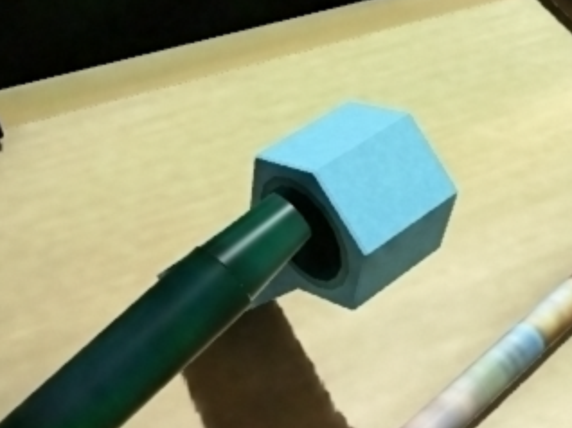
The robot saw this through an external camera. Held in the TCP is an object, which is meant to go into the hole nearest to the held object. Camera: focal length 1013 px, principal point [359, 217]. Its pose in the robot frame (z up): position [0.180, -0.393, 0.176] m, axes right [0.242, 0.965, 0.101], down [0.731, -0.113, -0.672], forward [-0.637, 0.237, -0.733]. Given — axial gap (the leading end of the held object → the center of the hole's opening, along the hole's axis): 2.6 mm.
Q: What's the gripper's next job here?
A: Swing the object's back end 9 degrees toward the top of the picture and 14 degrees nearer to the camera, pivoting on its leading end. Shift the object 3.5 mm toward the bottom of the picture and 5.0 mm further from the camera. Then guide it straight in.

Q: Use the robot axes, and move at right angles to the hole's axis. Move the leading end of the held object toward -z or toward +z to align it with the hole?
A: -z

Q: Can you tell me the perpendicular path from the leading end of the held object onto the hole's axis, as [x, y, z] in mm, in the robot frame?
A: [0.3, 0.2, -6.1]

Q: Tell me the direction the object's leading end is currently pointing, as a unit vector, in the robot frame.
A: [-0.50, 0.82, 0.30]

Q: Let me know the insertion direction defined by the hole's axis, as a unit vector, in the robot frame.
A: [-0.51, 0.86, 0.00]

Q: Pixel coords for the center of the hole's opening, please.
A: [303, 234]

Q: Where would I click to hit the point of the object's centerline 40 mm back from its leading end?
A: [85, 402]

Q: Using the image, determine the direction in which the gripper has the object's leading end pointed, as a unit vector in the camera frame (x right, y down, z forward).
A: [0.70, -0.65, 0.29]

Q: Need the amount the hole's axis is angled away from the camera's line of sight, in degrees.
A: 61 degrees

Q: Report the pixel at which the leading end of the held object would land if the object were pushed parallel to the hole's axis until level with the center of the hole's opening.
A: [304, 206]

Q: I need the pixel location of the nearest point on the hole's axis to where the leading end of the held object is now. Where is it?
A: [291, 242]

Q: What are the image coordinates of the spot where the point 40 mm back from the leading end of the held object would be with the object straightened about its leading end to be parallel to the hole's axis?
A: [62, 359]
